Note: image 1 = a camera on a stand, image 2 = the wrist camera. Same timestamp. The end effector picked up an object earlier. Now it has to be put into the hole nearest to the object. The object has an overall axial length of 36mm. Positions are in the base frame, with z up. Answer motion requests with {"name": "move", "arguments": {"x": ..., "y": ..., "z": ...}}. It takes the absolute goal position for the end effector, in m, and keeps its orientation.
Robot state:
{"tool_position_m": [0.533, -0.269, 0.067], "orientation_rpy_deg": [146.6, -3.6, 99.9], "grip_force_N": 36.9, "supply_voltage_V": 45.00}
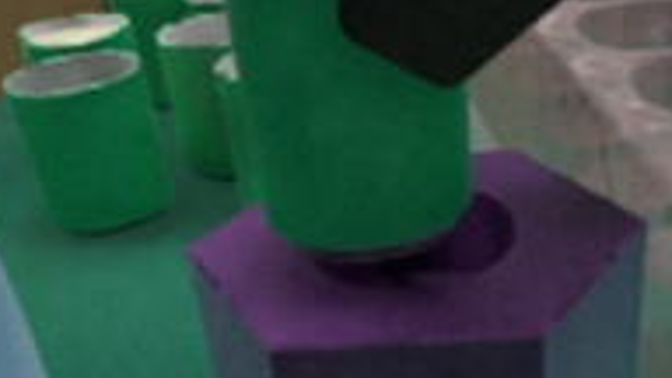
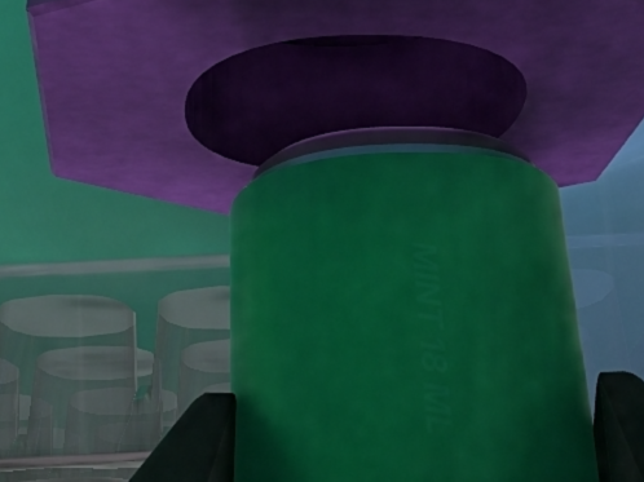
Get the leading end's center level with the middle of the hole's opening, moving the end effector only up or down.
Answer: {"name": "move", "arguments": {"x": 0.533, "y": -0.269, "z": 0.063}}
